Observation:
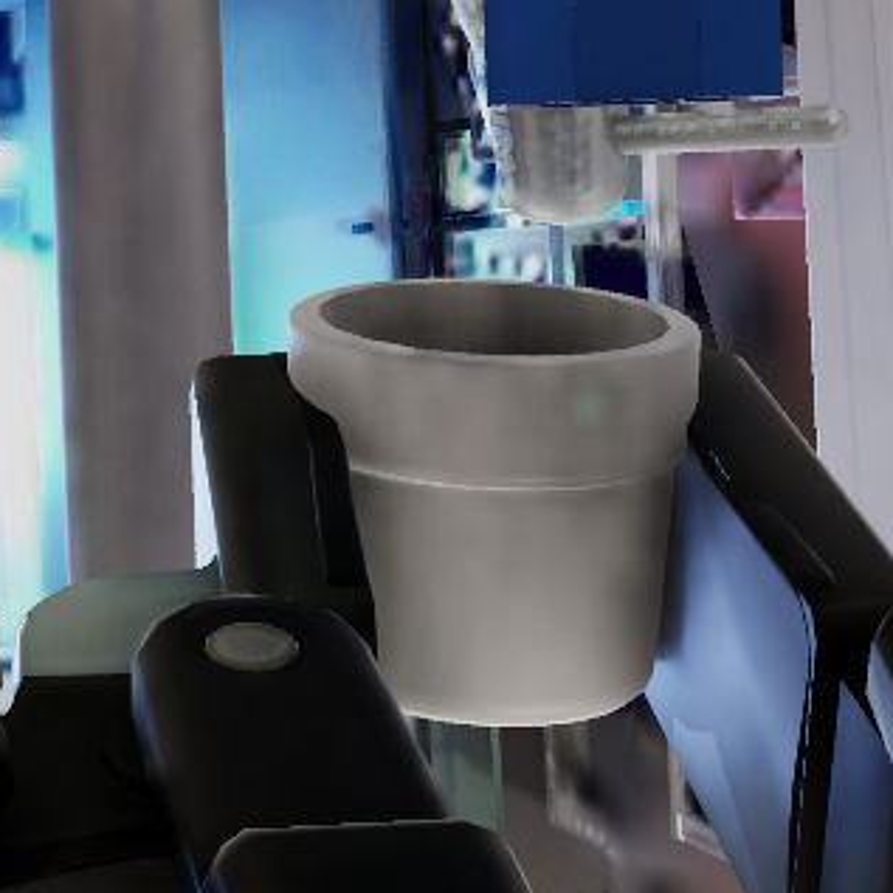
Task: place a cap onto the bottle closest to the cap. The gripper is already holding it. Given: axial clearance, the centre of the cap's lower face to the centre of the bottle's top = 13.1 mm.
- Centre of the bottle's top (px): (631, 104)
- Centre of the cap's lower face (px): (491, 316)
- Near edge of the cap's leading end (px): (484, 361)
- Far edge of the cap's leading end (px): (497, 277)
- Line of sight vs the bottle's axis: 89°
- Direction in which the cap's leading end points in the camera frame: [0.01, -0.99, -0.12]
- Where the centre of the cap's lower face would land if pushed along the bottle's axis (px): (482, 106)
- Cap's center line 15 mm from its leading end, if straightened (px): (502, 557)
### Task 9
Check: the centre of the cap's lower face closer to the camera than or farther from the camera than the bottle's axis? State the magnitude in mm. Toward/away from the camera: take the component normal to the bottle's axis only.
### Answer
Unclear from this view: probably between 18.0 mm closer and 5.0 mm farther. I'd look again from closer, or from another side.
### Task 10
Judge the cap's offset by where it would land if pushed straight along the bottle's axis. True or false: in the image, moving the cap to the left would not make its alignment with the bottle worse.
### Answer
False
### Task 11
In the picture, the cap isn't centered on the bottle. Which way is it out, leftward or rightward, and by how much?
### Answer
Leftward, 9.4 mm
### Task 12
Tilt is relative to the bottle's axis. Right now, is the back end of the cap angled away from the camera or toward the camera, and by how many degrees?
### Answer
Away from the camera, 9 degrees
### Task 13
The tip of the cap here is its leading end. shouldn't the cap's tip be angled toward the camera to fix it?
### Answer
no
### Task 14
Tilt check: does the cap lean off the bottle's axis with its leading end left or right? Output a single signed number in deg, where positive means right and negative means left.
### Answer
4
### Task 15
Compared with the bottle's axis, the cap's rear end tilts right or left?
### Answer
Left
